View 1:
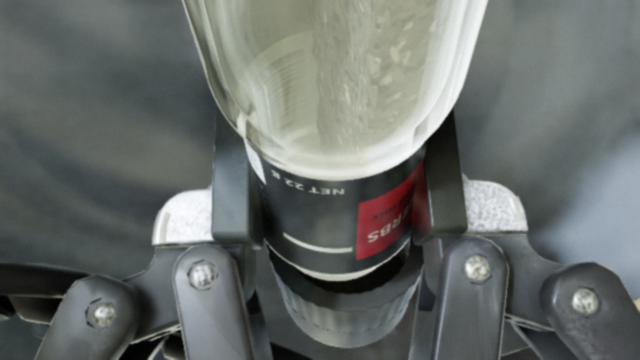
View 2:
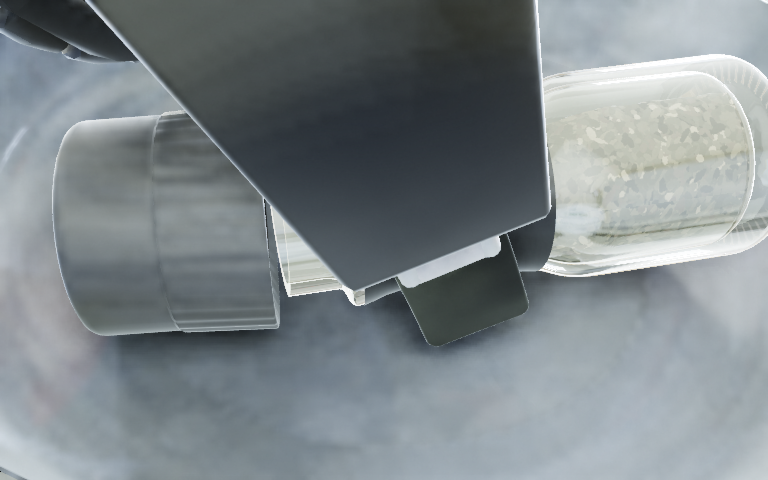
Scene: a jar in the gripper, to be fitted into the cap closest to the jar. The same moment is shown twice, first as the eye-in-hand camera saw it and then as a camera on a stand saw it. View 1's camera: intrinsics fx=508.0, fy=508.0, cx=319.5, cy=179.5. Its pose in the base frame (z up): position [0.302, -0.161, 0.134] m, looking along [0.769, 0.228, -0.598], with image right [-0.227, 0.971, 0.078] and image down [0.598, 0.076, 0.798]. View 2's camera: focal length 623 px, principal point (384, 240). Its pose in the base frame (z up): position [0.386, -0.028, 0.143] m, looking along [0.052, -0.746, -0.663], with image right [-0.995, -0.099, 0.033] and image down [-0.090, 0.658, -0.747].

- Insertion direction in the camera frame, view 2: [-0.99, 0.08, -0.13]
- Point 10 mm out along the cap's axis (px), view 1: (348, 213)
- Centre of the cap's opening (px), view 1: (347, 233)
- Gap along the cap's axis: 1.4 mm

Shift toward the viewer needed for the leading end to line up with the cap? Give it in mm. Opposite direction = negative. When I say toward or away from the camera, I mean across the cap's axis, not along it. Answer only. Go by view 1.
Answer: 2.3

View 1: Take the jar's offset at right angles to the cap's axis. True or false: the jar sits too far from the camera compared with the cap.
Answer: True
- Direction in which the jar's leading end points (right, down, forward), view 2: [-0.99, 0.14, -0.09]
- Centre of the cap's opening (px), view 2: (269, 215)
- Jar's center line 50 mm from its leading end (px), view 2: (514, 184)

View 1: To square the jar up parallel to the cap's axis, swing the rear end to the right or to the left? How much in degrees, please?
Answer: 0 degrees
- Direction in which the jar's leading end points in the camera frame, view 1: [0.03, 0.54, 0.84]
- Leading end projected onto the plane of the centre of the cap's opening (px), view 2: (270, 217)
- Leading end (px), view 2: (277, 216)
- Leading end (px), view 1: (336, 223)

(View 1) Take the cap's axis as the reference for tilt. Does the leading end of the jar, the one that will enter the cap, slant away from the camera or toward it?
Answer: away
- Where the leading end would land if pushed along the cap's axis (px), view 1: (336, 226)

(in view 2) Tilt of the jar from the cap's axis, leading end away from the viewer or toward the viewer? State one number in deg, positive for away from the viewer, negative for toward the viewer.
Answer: 2

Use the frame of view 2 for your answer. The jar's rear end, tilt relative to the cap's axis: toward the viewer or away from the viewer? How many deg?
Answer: Toward, 2 degrees

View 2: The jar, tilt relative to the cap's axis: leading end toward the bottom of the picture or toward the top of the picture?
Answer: Down

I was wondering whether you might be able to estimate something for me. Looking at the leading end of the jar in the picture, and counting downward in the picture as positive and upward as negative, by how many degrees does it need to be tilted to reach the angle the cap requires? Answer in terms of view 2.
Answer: -4°

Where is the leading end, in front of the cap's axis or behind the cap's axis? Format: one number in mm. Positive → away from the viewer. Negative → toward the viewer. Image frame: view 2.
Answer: 3.8
